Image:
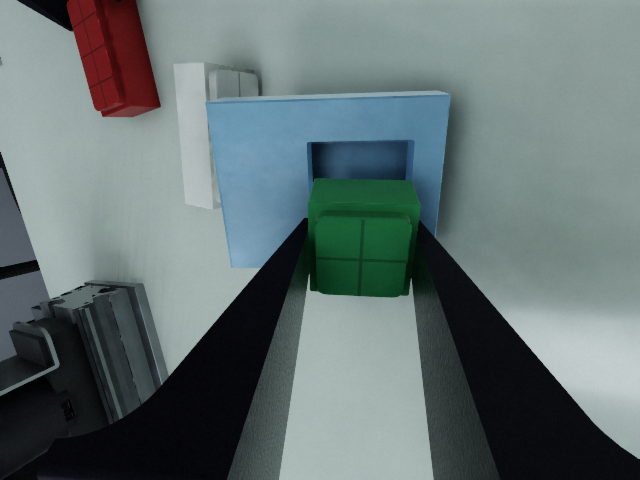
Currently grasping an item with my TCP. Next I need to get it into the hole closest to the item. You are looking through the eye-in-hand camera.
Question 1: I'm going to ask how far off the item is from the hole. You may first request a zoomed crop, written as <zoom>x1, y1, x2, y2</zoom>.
<zoom>210, 30, 490, 310</zoom>
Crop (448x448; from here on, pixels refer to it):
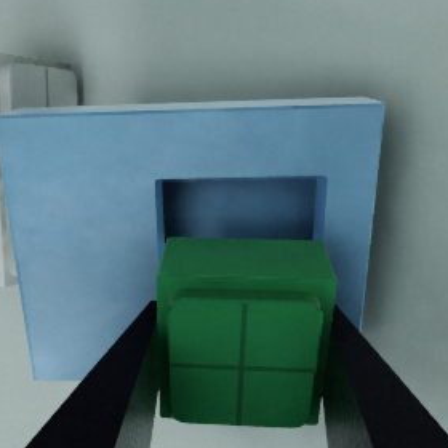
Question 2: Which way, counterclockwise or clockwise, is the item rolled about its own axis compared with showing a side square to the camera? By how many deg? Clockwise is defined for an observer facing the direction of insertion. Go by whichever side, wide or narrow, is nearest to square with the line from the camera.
3 degrees clockwise
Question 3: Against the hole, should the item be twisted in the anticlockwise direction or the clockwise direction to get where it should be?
anticlockwise
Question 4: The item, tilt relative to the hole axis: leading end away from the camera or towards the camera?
Towards
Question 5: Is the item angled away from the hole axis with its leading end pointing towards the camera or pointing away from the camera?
Towards
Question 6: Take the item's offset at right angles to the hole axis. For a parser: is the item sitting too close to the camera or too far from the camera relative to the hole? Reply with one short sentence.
It is too far from the camera.
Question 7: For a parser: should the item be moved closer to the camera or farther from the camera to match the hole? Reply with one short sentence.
It should be moved closer to the camera.
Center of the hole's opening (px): x=239, y=260
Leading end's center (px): x=240, y=308
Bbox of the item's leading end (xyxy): [166, 236, 324, 374]
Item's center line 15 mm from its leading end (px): x=241, y=343
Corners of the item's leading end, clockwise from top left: x=166, y=236, x=324, y=240, x=308, y=374, x=168, y=368
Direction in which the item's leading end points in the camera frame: [0.09, -0.48, 0.87]
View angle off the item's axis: 26 degrees
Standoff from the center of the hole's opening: 4.3 mm
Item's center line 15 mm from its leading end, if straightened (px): x=242, y=338
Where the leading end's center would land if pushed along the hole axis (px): x=240, y=301
